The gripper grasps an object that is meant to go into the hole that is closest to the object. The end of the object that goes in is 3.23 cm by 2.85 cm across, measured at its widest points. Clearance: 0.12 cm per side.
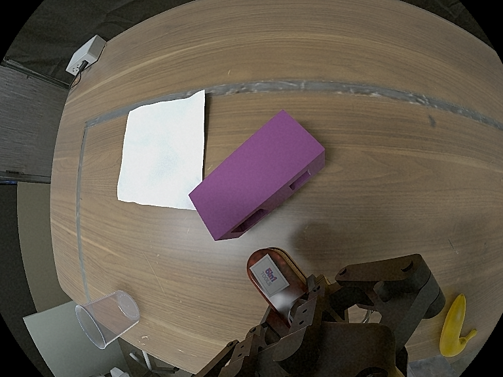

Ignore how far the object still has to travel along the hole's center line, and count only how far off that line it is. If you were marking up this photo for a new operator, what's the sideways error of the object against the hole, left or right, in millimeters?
Left, 9.8 mm

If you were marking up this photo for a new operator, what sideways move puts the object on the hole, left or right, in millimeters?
Right, 9.8 mm

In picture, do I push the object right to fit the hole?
Yes

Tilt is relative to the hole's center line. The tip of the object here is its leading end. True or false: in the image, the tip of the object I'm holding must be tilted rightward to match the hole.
True

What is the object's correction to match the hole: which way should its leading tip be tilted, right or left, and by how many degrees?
Right, 3 degrees

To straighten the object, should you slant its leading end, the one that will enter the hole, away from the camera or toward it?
toward

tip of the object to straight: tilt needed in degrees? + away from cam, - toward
-4°

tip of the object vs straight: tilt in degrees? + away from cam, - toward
+4°
